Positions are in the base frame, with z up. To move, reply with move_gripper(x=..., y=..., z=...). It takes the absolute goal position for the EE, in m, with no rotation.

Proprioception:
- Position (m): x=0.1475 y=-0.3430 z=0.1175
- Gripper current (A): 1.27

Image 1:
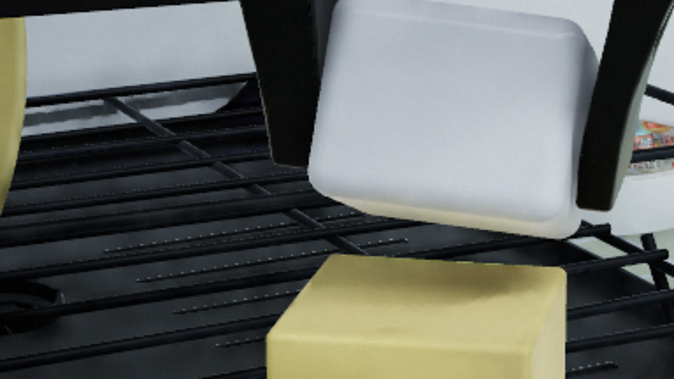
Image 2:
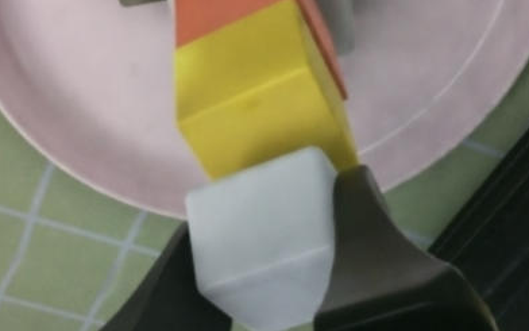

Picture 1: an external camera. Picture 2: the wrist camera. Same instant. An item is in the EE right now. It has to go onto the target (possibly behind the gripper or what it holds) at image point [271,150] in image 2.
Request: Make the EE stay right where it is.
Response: move_gripper(x=0.1475, y=-0.3430, z=0.1175)
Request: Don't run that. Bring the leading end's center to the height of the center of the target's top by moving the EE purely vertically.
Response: move_gripper(x=0.1475, y=-0.3430, z=0.1083)
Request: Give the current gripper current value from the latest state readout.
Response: 1.27 A
